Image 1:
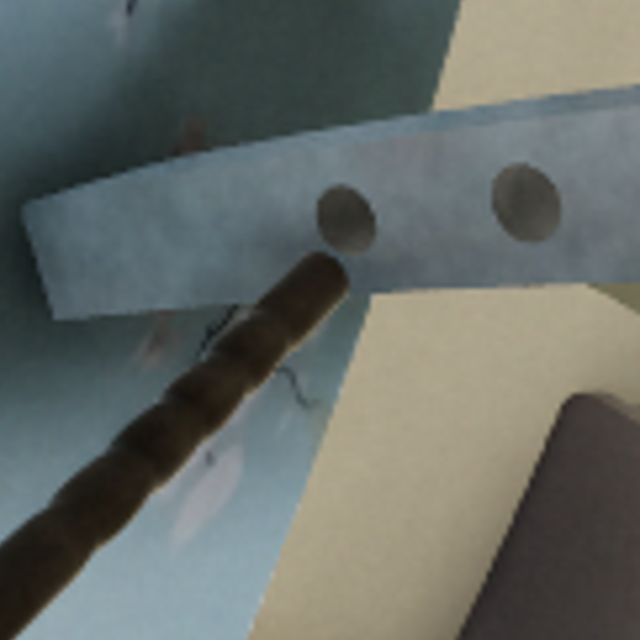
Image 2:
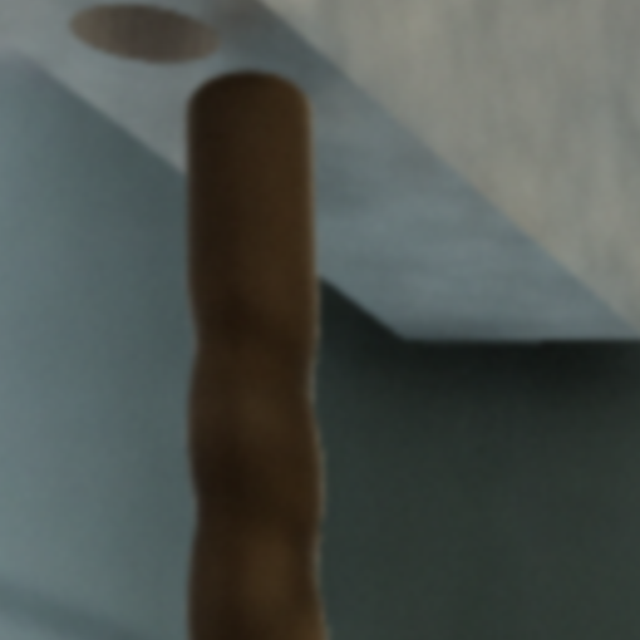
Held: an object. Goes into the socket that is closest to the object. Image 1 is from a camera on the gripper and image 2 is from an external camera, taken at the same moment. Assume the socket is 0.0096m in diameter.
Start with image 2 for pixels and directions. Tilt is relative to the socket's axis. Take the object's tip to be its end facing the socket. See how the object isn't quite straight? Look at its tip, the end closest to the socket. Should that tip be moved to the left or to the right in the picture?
Right
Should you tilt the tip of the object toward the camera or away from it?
toward
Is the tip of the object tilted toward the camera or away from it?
away
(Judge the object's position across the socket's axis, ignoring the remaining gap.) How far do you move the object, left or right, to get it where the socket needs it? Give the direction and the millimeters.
6.8 mm left
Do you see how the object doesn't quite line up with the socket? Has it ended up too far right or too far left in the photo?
It's ended up too far right.
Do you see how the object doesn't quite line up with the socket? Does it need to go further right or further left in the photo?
It needs to go further left.
